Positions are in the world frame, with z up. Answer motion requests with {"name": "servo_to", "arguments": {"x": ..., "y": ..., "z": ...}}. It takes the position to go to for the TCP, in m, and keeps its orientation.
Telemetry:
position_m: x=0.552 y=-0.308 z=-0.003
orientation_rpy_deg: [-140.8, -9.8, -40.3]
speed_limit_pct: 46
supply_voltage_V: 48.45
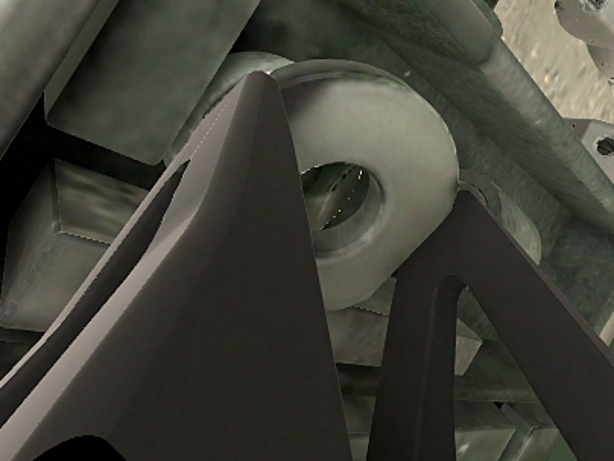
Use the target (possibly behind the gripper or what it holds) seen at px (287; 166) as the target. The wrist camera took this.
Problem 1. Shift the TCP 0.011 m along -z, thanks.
{"name": "servo_to", "arguments": {"x": 0.552, "y": -0.308, "z": -0.014}}

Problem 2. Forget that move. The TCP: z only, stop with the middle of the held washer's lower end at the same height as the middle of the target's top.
{"name": "servo_to", "arguments": {"x": 0.552, "y": -0.308, "z": -0.019}}
